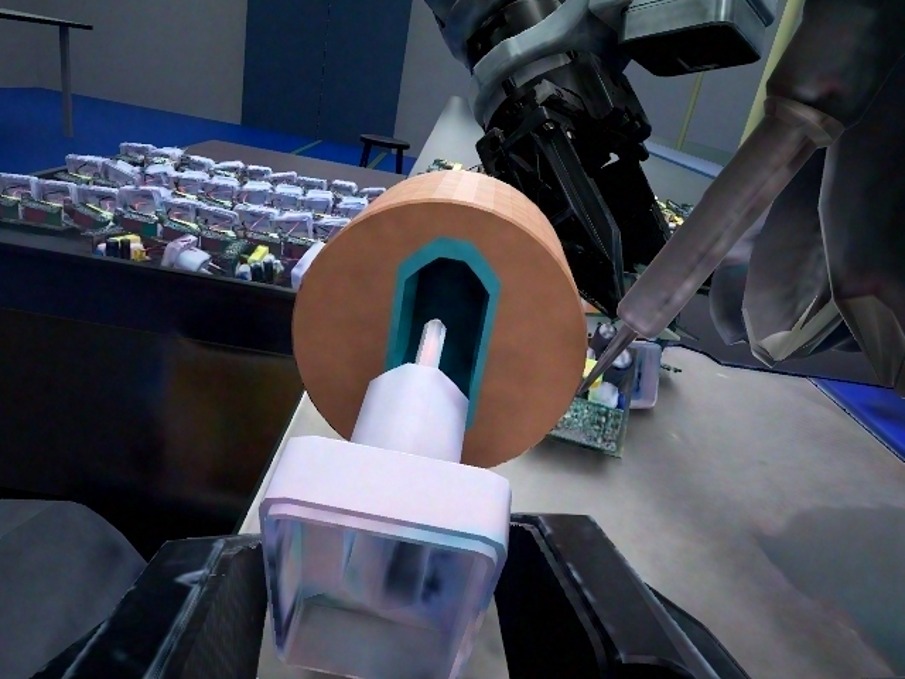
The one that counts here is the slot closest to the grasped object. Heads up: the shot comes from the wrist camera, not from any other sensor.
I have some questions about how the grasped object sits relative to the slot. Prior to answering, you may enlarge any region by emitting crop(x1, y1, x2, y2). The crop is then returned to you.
crop(210, 169, 720, 679)
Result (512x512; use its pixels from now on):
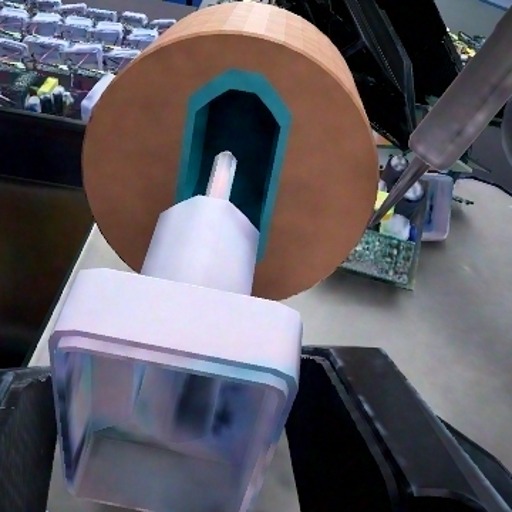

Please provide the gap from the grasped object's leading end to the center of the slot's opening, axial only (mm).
5.7

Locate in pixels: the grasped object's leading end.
[220, 194]

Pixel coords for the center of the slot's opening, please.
[227, 181]

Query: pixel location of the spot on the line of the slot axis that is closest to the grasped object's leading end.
[224, 193]

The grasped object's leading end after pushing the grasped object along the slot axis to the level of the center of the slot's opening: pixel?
[223, 182]

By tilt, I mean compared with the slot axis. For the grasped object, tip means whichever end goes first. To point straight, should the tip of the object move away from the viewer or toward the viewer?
away

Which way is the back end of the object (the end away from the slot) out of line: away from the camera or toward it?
Away from the camera

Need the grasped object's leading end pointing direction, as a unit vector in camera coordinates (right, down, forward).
[0.13, -0.65, 0.75]
